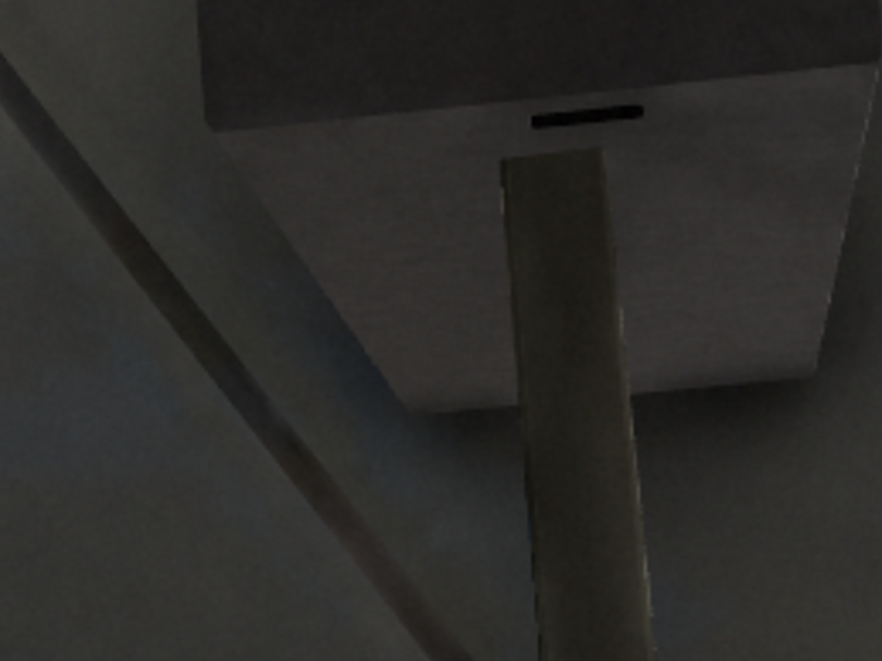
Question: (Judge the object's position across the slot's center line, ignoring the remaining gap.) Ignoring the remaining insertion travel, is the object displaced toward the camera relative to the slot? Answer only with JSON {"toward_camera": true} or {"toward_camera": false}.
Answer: {"toward_camera": true}
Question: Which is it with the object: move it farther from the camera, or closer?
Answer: Move it farther from the camera, 4.2 mm.
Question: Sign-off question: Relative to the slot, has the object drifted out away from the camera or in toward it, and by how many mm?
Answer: In toward the camera, 4.2 mm
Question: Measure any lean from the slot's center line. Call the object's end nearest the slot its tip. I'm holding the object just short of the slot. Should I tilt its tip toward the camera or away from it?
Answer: Toward the camera.
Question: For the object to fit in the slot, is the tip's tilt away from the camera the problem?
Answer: Yes
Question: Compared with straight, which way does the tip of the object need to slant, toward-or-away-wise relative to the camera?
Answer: Toward the camera
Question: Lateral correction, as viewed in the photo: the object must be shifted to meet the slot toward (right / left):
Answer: Right
